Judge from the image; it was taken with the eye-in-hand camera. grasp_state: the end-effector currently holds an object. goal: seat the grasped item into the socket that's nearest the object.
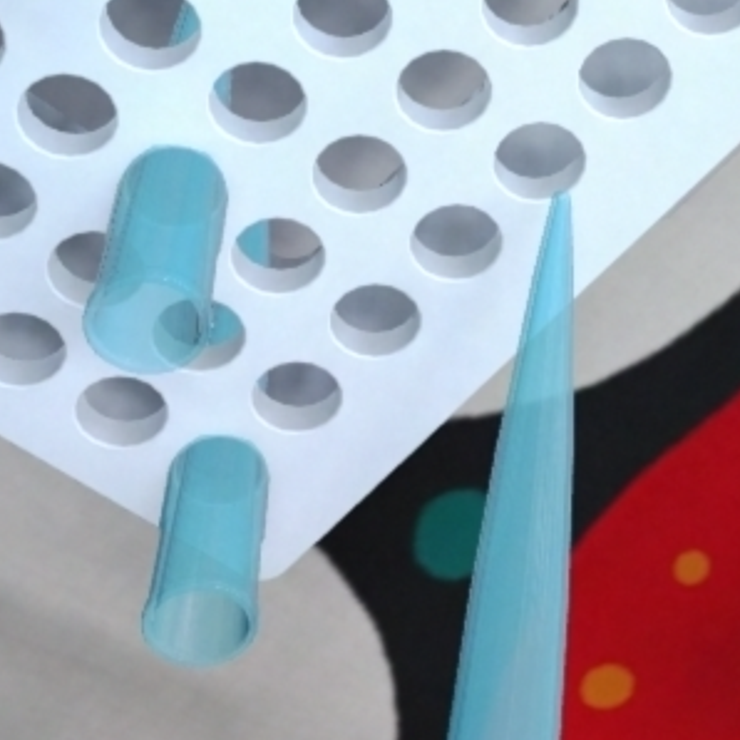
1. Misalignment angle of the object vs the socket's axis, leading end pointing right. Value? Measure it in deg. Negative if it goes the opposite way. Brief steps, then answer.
Leading end at (561, 196)
30 mm back along its center line: (529, 499)
If it were straight, that would be at (587, 430)
The difference has a component of 65.2 px left
At about 14.54 px/mm, that's 65.2 / 14.54 = 4.5 mm
Its rear end leans asin(4.5 / 30) = 9° that way, so its leading end points right
=> +9

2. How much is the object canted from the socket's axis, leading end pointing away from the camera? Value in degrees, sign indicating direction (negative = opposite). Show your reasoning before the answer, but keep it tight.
If it were straight, the object would be seen about 32° from end-on
It's seen about 45° from end-on
Its rear end leans 45 - 32 = 13° away from the camera, so its leading end points toward the camera
=> -13

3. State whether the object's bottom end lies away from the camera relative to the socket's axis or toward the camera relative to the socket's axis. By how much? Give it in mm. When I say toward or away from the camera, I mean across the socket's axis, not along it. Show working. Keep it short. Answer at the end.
Leading end at (561, 196), socket at (539, 163)
Gap along the axis ≈ 7.1 mm
Pushed straight in, it lands at (557, 151)
Its miss has a component of 9.6 px toward the camera
Scale that way ≈ 10.14 px/mm
Offset = 9.6 / 10.14 = 0.9 mm
=> Toward, 0.9 mm

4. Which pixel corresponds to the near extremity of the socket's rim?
(535, 124)

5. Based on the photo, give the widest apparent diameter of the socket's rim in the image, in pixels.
90 px

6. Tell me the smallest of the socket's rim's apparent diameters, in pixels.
76 px

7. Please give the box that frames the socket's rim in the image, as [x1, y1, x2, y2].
[494, 125, 583, 200]

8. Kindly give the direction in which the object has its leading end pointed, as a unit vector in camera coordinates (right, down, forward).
[0.00, -0.65, 0.76]

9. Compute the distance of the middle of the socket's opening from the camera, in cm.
17.6 cm

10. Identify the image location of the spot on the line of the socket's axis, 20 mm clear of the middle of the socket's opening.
(551, 300)

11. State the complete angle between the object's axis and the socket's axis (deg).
15°
